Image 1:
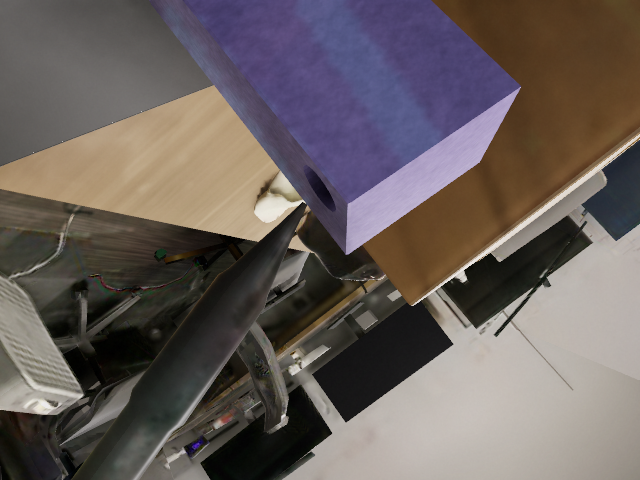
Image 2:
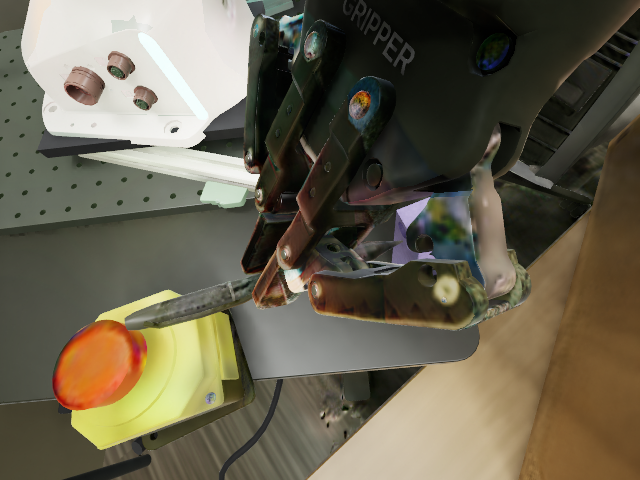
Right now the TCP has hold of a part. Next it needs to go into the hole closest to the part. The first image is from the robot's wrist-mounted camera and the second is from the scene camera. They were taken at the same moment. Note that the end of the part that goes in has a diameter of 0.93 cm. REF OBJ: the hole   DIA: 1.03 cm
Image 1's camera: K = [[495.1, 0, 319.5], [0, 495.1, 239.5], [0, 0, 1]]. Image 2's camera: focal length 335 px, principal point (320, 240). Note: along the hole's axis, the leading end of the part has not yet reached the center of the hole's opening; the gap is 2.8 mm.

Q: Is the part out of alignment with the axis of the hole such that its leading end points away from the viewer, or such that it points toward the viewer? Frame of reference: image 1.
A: away

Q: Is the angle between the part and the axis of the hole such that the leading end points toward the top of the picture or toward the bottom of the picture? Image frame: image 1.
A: up

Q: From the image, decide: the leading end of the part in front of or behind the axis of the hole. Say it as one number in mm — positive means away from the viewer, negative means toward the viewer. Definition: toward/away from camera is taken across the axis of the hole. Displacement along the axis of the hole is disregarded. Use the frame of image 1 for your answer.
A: 5.9

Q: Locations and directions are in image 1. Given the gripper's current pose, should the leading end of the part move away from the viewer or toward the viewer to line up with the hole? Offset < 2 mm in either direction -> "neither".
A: toward

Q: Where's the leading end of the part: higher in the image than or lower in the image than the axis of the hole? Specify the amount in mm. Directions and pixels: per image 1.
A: lower, 0.8 mm

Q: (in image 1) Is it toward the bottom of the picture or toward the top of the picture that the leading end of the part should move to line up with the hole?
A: up

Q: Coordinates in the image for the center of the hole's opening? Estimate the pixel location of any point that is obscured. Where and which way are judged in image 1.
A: (319, 188)

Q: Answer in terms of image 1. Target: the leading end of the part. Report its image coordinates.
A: (304, 203)

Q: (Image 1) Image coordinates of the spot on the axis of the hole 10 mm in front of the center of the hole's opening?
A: (274, 218)

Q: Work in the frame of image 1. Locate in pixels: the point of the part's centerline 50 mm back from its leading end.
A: (144, 426)

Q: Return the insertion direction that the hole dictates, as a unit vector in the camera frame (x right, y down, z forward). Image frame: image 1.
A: [0.81, -0.56, 0.17]

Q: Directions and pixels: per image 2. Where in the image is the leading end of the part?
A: (402, 241)

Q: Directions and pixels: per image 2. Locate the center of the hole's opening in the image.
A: (402, 230)

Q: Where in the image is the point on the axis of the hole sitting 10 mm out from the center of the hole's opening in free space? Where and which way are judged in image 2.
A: (386, 236)

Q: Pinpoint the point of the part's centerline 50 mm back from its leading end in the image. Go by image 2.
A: (323, 264)

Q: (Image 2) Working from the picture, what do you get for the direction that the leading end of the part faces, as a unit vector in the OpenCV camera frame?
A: [0.90, -0.24, 0.36]

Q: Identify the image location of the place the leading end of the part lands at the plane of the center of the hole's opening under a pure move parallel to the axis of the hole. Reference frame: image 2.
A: (406, 239)

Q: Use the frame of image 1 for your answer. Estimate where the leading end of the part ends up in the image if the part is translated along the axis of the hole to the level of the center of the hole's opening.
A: (316, 195)

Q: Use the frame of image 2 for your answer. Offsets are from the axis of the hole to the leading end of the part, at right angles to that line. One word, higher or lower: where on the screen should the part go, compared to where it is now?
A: higher

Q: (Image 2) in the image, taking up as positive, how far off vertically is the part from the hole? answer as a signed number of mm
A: -5.8 mm

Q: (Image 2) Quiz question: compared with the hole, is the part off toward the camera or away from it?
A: Toward it

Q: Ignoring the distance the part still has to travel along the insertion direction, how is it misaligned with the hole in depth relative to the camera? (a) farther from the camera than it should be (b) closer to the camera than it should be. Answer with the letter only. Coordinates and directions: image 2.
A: b
